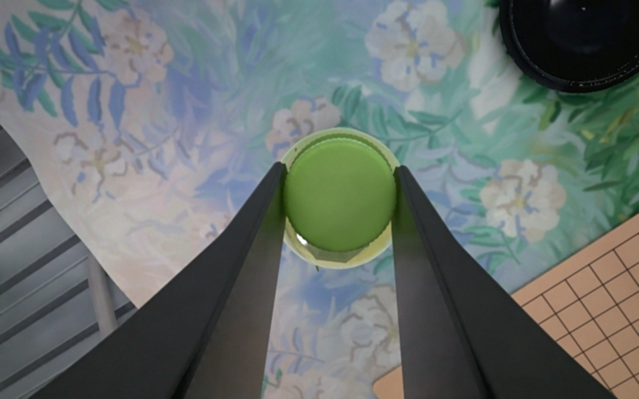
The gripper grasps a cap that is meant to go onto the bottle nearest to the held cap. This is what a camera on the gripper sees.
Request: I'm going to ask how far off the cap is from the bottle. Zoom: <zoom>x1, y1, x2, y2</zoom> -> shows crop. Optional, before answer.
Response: <zoom>200, 60, 500, 360</zoom>
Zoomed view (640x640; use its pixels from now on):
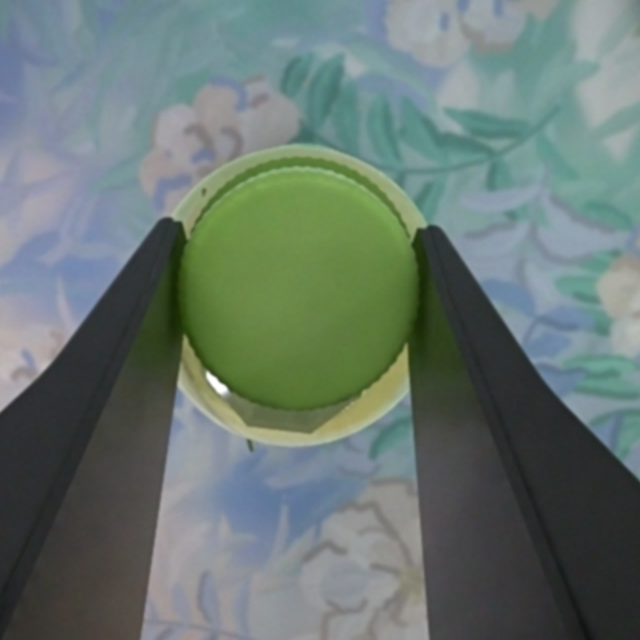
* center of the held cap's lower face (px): [298, 273]
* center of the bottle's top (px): [288, 355]
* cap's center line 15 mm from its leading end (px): [298, 292]
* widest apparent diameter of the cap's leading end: 232 px
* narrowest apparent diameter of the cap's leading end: 228 px
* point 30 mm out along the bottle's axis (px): [282, 413]
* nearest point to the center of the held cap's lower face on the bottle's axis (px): [286, 374]
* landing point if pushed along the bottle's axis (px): [299, 263]
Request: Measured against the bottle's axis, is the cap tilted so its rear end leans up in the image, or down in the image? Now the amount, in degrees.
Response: down, 1°
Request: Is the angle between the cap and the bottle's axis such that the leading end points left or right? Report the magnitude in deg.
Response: left, 1°
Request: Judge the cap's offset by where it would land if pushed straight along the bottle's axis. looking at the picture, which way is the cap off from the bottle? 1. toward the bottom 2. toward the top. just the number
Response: 2
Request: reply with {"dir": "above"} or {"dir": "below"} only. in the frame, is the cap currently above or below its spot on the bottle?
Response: {"dir": "above"}
